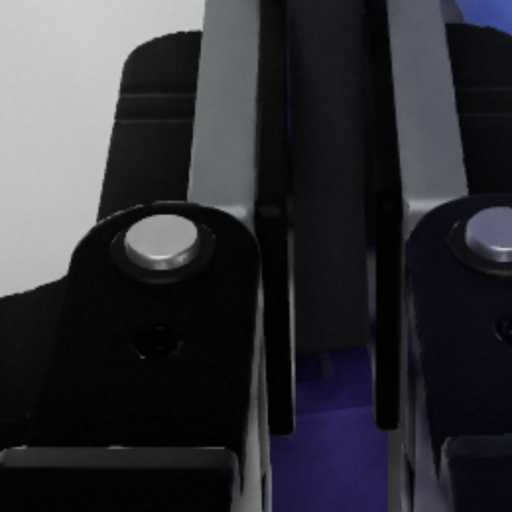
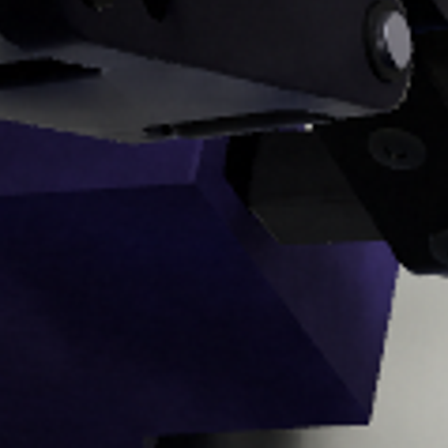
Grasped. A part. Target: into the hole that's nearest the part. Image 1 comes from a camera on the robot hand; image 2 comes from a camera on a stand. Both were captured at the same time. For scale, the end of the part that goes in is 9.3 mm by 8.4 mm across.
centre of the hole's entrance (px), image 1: x=270, y=354
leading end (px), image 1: x=321, y=328
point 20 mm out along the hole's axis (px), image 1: x=263, y=180
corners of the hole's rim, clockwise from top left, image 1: x=208, y=330, x=318, y=318, x=336, y=379, x=220, y=393
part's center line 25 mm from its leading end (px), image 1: x=314, y=104
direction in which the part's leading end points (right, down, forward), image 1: [0.02, 0.87, 0.50]
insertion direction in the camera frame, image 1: [0.01, 0.87, 0.49]
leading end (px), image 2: x=268, y=189
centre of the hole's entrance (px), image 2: x=251, y=152
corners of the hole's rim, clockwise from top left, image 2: x=241, y=76, x=281, y=132, x=261, y=229, x=220, y=173
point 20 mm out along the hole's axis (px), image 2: x=441, y=140
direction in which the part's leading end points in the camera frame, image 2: [-0.96, 0.08, 0.28]
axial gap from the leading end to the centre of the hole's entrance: 3 mm
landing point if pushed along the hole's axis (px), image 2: x=239, y=191
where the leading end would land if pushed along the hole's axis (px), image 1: x=322, y=353
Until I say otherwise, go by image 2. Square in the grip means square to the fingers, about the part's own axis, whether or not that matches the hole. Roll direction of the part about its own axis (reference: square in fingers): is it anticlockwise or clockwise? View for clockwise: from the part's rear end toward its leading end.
anticlockwise
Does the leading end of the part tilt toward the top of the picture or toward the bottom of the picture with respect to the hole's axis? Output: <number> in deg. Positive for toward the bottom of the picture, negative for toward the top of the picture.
1
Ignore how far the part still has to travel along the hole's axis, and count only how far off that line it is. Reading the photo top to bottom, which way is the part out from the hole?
Toward the bottom
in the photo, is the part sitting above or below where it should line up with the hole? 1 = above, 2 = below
2
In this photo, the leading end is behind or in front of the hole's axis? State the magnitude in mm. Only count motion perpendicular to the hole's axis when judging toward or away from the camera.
in front, 3 mm
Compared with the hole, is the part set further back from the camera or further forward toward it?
Further forward
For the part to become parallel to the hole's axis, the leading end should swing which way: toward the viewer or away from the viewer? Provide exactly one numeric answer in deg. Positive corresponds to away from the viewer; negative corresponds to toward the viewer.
0
